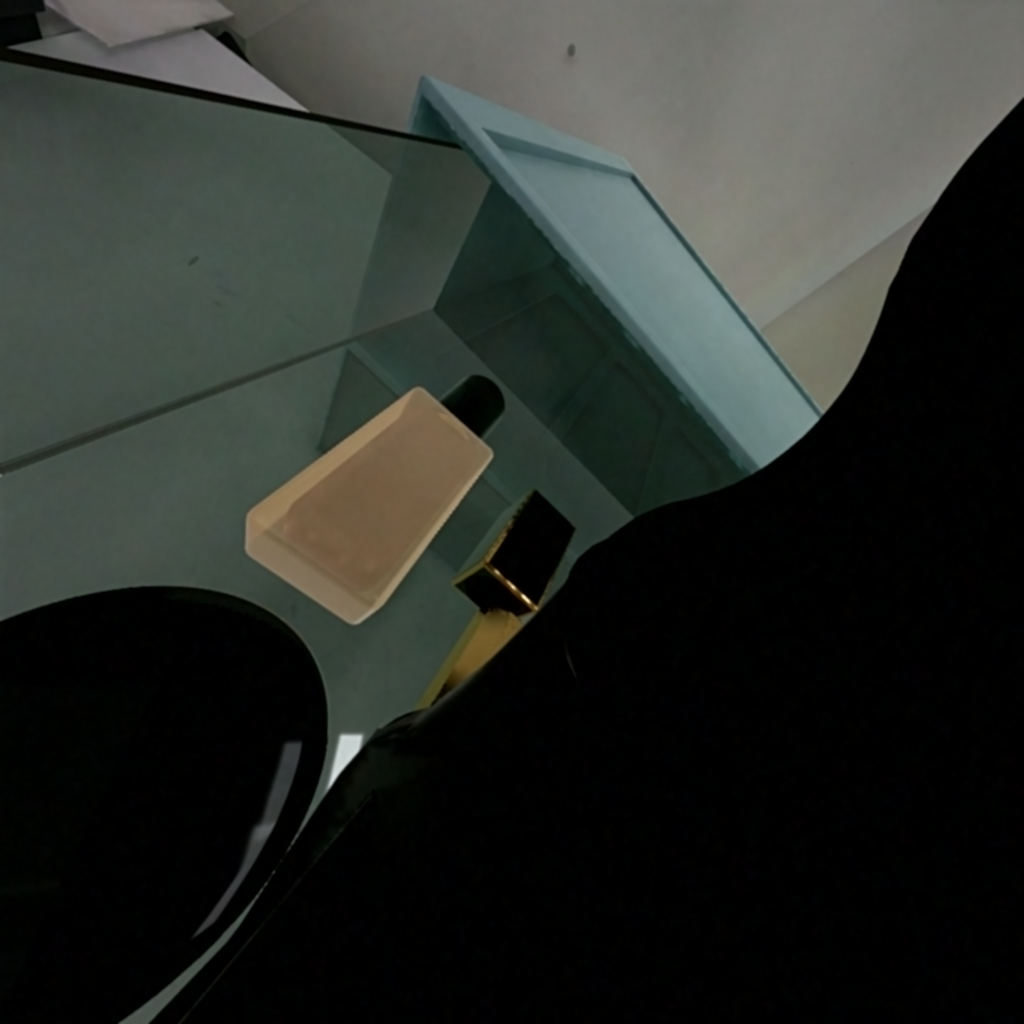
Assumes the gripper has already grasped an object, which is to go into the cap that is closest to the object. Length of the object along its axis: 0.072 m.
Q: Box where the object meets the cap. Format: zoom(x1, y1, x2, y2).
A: zoom(450, 540, 620, 710)
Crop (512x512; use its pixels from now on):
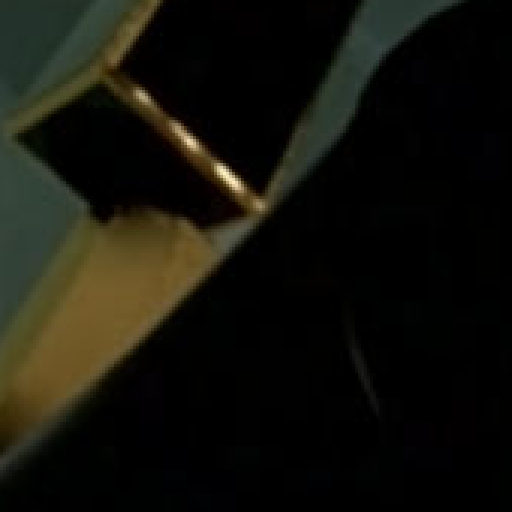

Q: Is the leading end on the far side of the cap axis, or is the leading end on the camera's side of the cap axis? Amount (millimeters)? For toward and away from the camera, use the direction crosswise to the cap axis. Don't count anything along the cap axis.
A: far side, 3.1 mm

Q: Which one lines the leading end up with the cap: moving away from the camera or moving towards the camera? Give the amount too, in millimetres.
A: towards, 3.1 mm

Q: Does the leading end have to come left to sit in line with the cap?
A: yes

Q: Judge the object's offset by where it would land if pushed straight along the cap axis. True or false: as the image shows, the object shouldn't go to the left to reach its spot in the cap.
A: False
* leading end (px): (159, 257)
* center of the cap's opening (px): (125, 173)
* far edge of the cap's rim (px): (104, 212)
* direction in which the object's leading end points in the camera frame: [0.43, -0.57, 0.70]
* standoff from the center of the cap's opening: 4.3 mm
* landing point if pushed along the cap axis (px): (177, 222)
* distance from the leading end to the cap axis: 7.8 mm
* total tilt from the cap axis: 1.8°
